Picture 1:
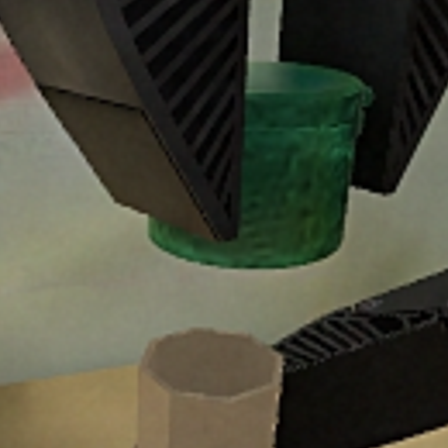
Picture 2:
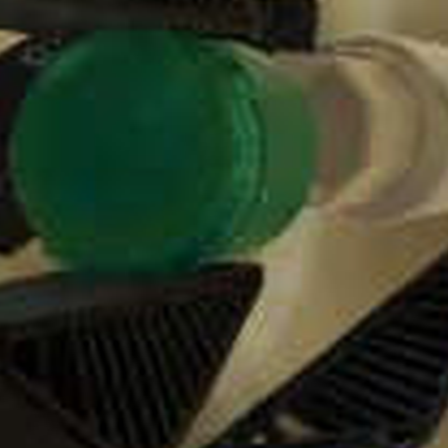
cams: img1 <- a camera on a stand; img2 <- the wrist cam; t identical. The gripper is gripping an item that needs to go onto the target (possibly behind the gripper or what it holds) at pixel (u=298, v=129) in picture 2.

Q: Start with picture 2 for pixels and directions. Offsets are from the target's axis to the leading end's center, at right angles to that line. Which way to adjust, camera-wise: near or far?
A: Near.

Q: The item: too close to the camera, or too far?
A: Too far

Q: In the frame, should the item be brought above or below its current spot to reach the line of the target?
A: Above
